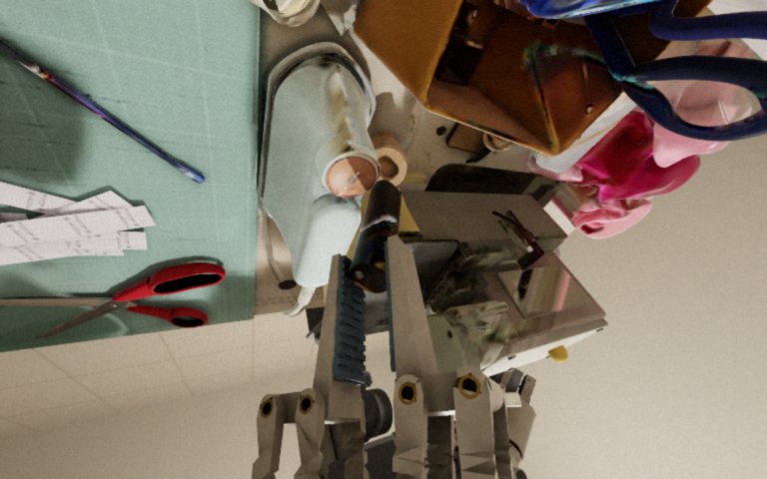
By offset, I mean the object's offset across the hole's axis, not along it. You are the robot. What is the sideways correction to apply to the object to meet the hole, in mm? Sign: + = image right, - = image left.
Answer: -6.7 mm
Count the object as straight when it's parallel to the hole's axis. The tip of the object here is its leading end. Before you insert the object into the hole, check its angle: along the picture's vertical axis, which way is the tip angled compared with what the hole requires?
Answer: Up
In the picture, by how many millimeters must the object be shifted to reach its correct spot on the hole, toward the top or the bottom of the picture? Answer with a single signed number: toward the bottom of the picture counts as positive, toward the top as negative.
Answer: -1.6 mm
